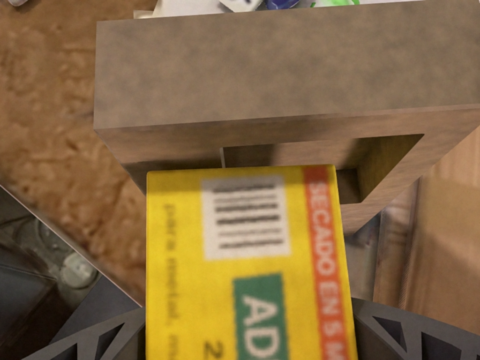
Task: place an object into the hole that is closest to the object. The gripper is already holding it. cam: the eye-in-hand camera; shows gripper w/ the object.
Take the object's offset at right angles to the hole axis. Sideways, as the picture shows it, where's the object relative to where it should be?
Too far left
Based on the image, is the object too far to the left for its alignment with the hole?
Yes
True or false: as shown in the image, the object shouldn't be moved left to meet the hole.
True
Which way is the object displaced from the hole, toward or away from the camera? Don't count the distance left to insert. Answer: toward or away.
away
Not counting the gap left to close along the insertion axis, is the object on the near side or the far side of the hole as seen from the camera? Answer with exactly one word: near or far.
far
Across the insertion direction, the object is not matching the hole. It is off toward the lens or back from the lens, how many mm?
Back from the lens, 2.2 mm.
